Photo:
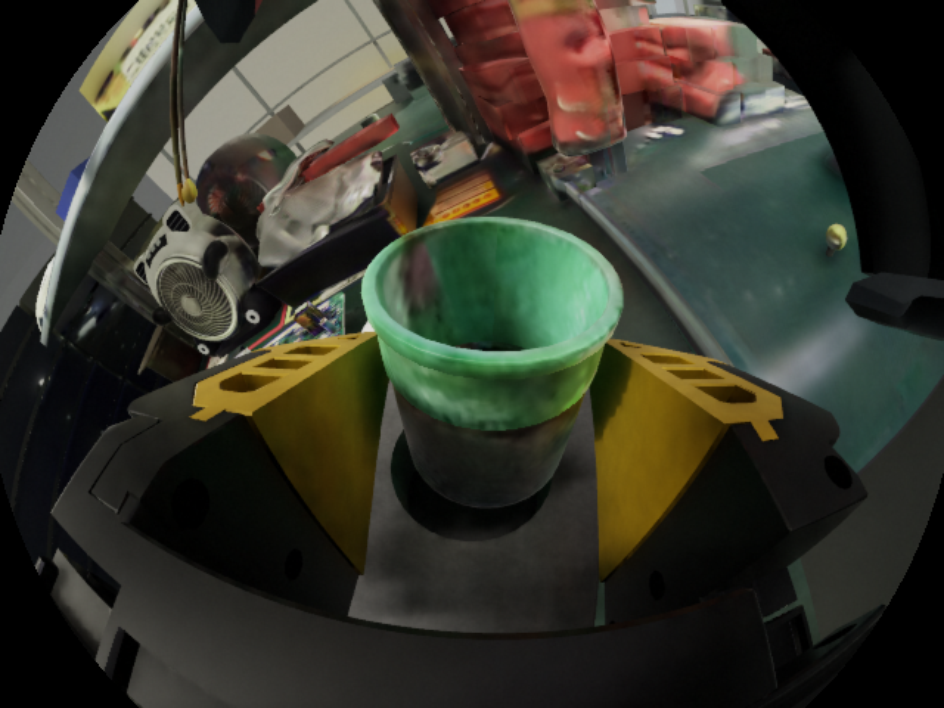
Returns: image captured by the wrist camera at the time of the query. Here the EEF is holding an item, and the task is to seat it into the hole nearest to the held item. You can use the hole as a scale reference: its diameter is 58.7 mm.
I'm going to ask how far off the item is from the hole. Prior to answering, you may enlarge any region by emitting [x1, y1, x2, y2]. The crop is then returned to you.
[200, 210, 640, 650]
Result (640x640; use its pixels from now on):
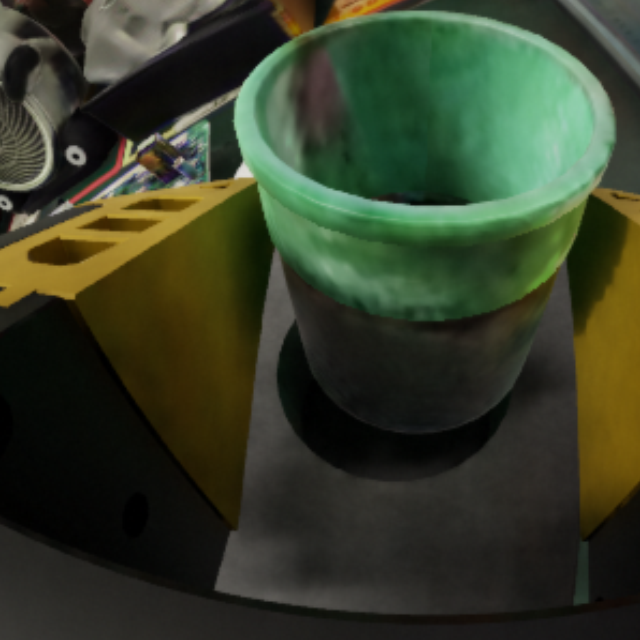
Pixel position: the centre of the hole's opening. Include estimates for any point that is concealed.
(395, 365)
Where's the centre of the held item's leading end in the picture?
(416, 328)
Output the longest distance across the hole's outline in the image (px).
236 px
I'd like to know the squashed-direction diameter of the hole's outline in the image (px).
210 px
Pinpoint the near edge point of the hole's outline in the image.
(389, 482)
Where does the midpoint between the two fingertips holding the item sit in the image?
(422, 201)
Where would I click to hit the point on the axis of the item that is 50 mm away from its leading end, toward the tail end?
(422, 185)
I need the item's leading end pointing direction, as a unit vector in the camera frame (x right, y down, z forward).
[0.01, 0.69, 0.72]
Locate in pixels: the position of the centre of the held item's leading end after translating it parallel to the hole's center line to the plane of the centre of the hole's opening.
(416, 331)
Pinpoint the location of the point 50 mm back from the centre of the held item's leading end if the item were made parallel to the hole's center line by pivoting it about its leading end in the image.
(424, 186)
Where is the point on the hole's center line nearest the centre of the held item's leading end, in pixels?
(395, 363)
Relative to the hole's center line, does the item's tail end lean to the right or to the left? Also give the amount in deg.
0°
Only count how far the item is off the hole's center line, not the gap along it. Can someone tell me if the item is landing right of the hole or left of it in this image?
It's landing right of it.
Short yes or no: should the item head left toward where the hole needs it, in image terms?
Yes
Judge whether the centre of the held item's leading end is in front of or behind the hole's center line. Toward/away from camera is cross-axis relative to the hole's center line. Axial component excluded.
behind
